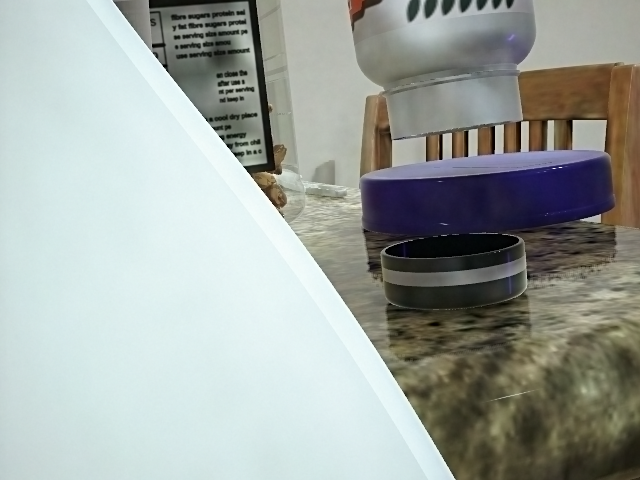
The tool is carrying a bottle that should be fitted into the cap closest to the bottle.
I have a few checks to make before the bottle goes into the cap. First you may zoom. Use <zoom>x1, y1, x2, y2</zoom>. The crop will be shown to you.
<zoom>230, 0, 590, 360</zoom>
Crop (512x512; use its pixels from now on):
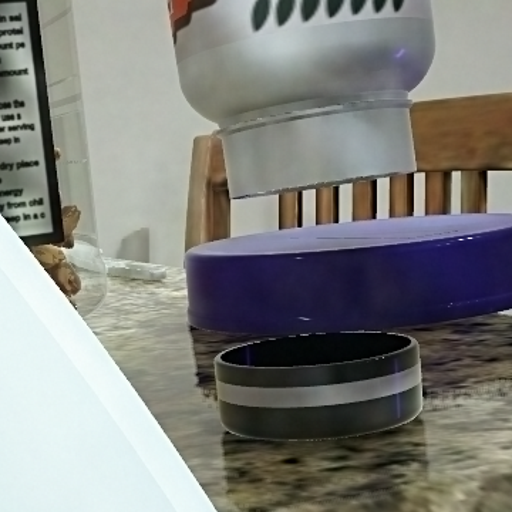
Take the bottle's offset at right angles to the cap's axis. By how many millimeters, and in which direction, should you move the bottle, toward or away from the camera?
7 mm toward the camera
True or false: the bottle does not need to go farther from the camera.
True
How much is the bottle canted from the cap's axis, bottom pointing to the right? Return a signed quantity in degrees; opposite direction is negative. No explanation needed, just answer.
+3
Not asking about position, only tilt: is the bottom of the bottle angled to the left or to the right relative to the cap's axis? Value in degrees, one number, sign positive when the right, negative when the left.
+3
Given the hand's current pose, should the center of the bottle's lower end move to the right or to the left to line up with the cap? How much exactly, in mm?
Left, 4 mm
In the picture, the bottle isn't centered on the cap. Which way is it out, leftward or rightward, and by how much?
Rightward, 4 mm
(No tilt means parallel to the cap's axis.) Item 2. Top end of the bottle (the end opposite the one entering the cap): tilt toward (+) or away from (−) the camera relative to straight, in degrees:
-4°
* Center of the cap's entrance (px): [314, 348]
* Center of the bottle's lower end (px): [322, 185]
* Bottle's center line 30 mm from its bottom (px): [301, 33]
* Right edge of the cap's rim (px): [411, 340]
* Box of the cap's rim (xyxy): [219, 332, 411, 367]
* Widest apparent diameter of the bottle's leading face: 189 px
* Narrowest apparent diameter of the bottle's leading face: 6 px
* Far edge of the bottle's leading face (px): [322, 187]
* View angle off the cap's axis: 81 degrees
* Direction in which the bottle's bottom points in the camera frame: [0.15, 0.99, 0.07]
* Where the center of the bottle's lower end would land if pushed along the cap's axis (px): [335, 341]
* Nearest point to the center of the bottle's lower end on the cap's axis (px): [300, 189]
